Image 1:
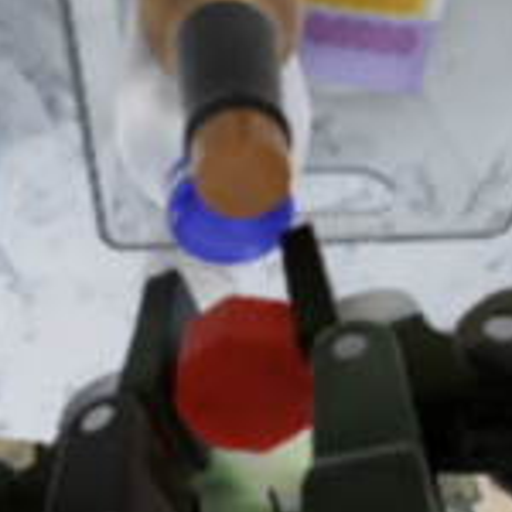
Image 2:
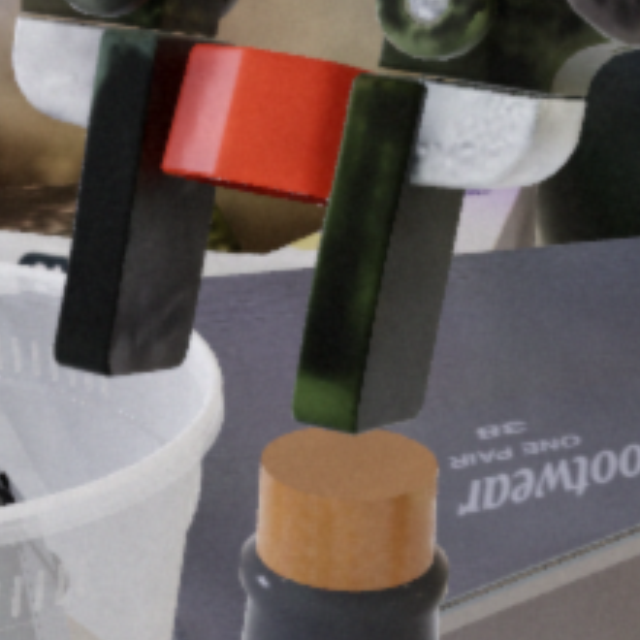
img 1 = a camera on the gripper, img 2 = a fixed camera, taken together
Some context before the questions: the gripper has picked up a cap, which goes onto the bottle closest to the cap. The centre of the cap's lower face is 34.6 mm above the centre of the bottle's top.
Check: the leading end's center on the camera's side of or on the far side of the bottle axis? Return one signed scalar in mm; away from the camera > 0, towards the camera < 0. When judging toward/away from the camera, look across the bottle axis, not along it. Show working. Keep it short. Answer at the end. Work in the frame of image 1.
Image 1: leading end at [249, 353], bottle at [243, 181]
Image 2: leading end at [271, 192], bottle at [349, 461]
Let g be the gap along the axis, d the offset away from image 1's camera, and s the offset to the right in image 1
s ≈ -4.1 mm
In image 1 it looks 30.0 mm out along the axis: 0.62 g + 0.79 d + 0.02 s = 30.0
In image 2 it looks 28.6 mm out along the axis: 0.91 g - 0.34 d - 0.24 s = 28.6
Solving: g = 34.5 mm, d = 11.0 mm
Answer: 11.0
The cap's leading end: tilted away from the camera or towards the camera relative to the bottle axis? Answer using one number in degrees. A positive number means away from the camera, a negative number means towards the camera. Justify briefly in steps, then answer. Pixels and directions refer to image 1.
If it were straight, the cap would be seen about 55° from end-on
It's seen about 32° from end-on
Its rear end leans 55 - 32 = 23° towards the camera, so its leading end points away from the camera
Answer: 23
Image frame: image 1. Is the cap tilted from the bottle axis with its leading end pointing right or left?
Right
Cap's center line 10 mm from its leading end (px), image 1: [248, 386]
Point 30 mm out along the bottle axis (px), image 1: [262, 290]
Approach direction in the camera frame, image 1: [-0.13, -0.74, 0.65]
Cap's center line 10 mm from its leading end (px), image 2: [290, 101]
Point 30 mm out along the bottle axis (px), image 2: [362, 215]
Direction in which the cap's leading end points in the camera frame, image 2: [-0.19, 0.98, 0.10]
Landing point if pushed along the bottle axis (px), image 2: [260, 481]
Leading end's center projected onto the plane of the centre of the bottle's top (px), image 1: [230, 224]
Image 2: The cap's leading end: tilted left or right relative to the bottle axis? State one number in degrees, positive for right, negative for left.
-9
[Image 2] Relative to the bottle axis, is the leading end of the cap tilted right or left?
Left
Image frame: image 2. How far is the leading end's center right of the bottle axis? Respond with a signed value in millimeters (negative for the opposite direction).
-9.9
